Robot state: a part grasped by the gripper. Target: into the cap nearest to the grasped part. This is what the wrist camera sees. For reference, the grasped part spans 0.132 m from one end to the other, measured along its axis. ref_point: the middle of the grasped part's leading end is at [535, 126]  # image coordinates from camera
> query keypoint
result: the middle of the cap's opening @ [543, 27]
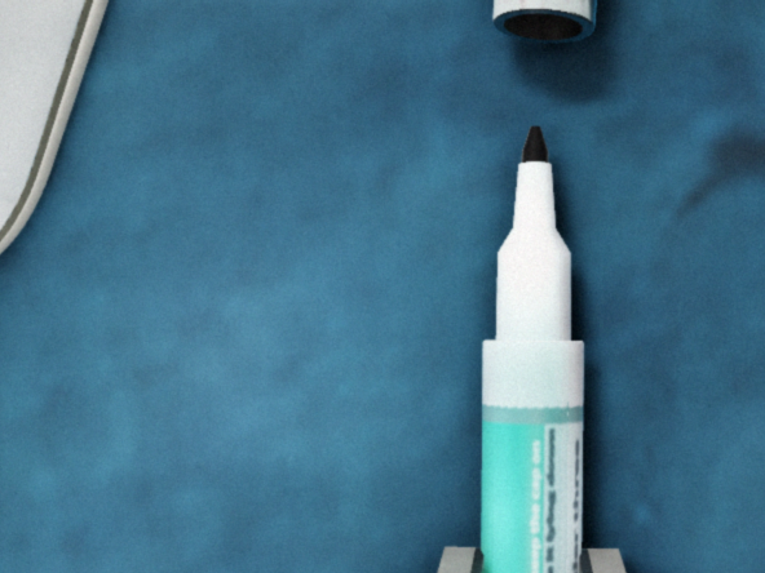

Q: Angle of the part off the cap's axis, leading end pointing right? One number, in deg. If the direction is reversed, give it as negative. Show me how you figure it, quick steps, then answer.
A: Leading end at [535, 126]
50 mm back along its center line: [532, 440]
If it were straight, that would be at [512, 439]
The difference has a component of 19.7 px right
At about 6.22 px/mm, that's 19.7 / 6.22 = 3.2 mm
Its back end leans asin(3.2 / 50) = 4° that way, so its leading end points left
Answer: -4

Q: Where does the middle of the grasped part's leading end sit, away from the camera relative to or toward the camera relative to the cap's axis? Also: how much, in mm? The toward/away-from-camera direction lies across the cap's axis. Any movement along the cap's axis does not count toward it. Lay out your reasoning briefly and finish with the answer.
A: Leading end at [535, 126], cap at [543, 27]
Gap along the axis ≈ 15.0 mm
Pushed straight in, it lands at [542, 31]
Its miss has a component of 4.2 px away from the camera
Scale that way ≈ 2.09 px/mm
Offset = 4.2 / 2.09 = 2.0 mm
Answer: away, 2.0 mm

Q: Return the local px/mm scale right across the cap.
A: 6.4

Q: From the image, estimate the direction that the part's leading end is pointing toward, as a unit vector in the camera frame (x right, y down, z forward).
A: [0.01, -1.00, -0.03]

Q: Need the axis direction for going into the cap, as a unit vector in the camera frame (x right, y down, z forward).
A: [0.07, -1.00, -0.04]
